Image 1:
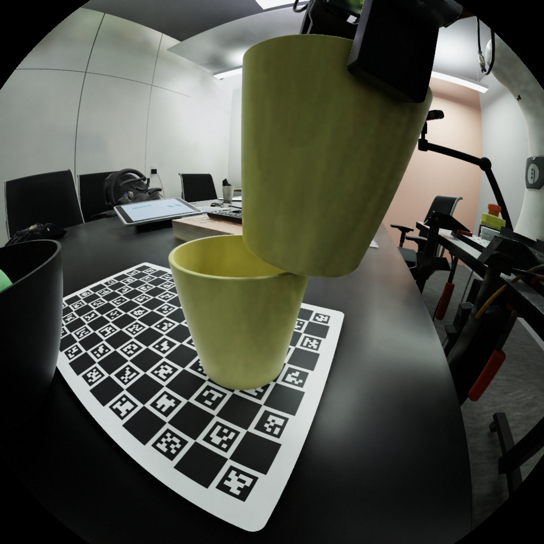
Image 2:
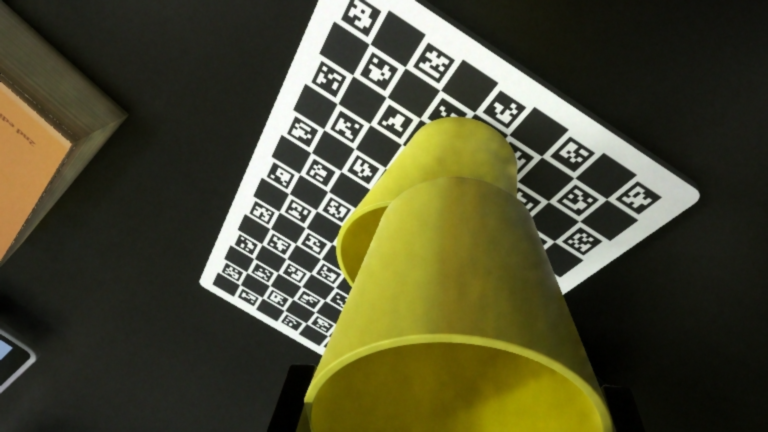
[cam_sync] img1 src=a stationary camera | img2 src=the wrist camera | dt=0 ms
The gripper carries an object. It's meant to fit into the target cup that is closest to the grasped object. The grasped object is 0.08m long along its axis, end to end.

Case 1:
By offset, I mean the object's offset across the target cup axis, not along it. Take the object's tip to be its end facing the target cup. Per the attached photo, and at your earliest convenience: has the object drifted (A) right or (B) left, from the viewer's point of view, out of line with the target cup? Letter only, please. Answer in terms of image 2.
A
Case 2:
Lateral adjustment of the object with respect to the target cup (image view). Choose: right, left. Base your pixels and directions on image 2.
Left
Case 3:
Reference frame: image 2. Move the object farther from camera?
Yes
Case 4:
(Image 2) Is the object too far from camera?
No
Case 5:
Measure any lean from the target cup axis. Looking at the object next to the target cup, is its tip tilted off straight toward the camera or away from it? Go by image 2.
Its tip is tilted off away from the camera.
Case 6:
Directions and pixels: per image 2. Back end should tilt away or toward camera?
away
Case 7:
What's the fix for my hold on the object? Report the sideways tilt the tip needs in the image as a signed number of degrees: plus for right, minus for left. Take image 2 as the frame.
10.0°
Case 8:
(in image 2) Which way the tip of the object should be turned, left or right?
It should be turned to the right.
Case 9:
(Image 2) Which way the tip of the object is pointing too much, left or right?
It points too much to the left.
